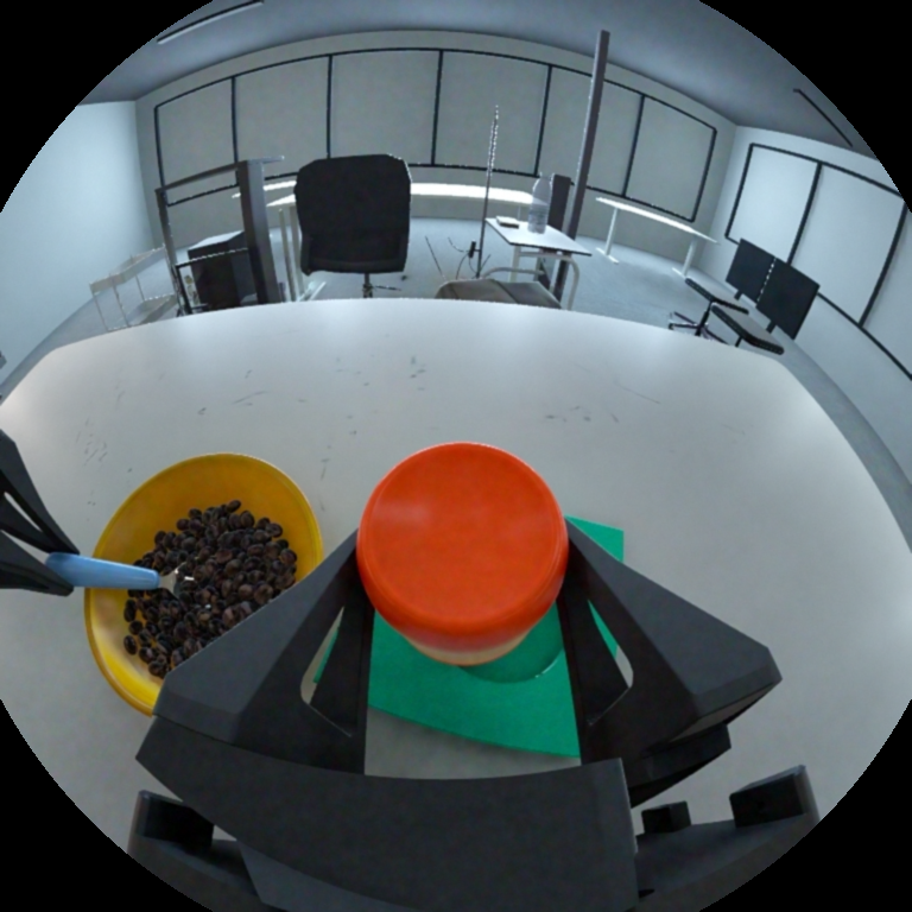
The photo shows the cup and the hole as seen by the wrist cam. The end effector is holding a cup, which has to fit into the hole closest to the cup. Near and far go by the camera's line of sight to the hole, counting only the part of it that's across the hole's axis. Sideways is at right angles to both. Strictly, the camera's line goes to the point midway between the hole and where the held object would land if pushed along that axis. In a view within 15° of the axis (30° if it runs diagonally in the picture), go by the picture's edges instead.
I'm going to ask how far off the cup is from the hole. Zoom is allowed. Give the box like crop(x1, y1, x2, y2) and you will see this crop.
crop(210, 350, 610, 750)
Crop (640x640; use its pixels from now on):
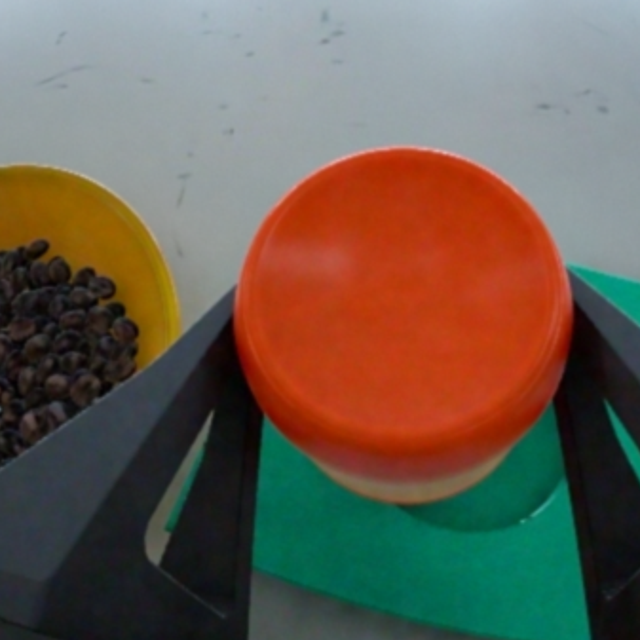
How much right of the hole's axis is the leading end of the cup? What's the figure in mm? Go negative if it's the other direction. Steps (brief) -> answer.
Leading end at (407, 384), hole at (472, 418)
Gap along the axis ≈ 10.0 mm
Pushed straight in, it lands at (404, 395)
Its miss has a component of 72.0 px left
Scale that way ≈ 3.3 px/mm
Offset = 72.0 / 3.3 = 21.8 mm
Answer: -21.8
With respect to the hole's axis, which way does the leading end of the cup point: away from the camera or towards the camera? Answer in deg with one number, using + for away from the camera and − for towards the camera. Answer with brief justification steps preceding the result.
If it were straight, the cup would be seen about 22° from end-on
It's seen about 10° from end-on
Its top leans 22 - 10 = 12° towards the camera, so its leading end points away from the camera
Answer: 12
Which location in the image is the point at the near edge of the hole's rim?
(425, 523)
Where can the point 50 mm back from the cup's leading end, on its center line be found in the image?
(405, 343)
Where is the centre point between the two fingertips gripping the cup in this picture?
(402, 295)
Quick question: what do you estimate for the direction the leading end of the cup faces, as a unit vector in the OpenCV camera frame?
[0.03, 0.52, 0.85]
